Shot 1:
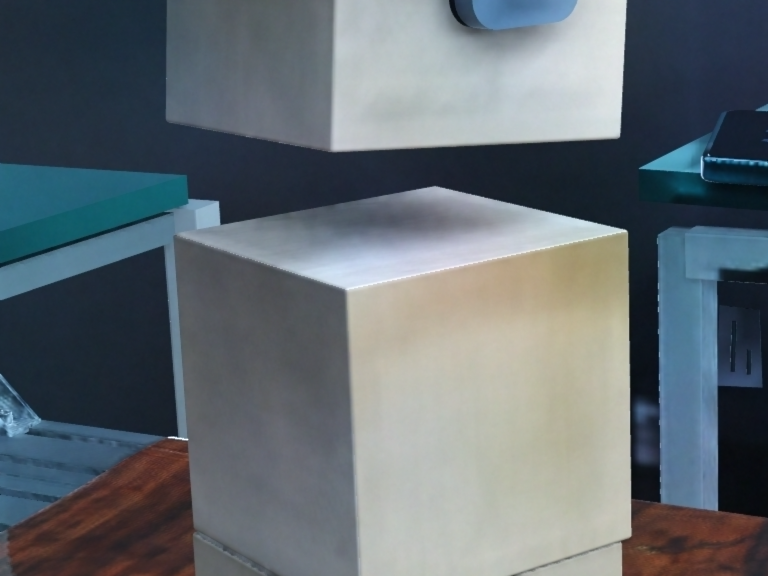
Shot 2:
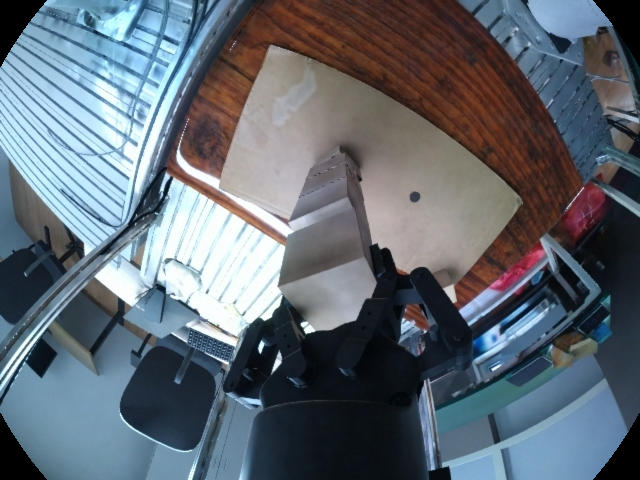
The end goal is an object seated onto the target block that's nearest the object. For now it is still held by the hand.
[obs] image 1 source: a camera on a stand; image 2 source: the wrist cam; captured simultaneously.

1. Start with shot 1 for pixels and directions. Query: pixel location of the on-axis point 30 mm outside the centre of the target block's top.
(388, 67)
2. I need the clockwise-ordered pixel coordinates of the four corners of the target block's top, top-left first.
(169, 233), (436, 184), (631, 230), (345, 289)
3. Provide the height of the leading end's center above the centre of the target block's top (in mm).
18.0
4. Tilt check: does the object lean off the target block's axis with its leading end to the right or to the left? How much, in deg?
4° left
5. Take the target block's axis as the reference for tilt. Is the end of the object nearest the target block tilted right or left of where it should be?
left
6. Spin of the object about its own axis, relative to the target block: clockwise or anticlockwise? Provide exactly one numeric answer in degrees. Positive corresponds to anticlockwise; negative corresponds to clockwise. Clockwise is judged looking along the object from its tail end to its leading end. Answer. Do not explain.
-1
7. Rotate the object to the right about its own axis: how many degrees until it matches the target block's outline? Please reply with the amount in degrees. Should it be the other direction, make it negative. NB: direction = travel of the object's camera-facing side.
1
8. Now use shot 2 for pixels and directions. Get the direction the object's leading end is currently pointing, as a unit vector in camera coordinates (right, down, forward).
[0.01, -0.58, 0.81]
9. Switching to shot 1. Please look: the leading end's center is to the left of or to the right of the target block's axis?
left
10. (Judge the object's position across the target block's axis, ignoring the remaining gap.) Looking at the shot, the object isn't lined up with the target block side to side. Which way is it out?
Left
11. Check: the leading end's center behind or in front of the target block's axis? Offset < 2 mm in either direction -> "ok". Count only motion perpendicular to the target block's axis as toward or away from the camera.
behind
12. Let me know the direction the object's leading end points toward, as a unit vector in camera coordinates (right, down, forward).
[-0.02, 0.99, 0.17]
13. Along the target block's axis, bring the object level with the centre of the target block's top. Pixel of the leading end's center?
(392, 227)
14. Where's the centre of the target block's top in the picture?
(395, 231)
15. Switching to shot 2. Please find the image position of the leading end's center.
(335, 248)
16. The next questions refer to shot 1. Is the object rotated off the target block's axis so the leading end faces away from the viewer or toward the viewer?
toward
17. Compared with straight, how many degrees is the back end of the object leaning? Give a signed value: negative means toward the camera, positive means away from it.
+4°
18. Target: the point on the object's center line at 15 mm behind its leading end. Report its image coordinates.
(389, 47)
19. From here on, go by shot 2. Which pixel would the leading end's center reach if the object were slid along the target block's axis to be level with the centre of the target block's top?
(336, 237)
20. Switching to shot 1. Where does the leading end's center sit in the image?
(387, 130)
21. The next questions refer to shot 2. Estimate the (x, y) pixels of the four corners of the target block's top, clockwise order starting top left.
(287, 222), (348, 196), (374, 252), (318, 272)
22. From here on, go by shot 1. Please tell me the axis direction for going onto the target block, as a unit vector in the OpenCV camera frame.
[0.04, 0.97, 0.24]
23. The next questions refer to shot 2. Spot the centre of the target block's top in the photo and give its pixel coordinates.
(331, 237)
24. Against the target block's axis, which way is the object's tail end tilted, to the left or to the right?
right
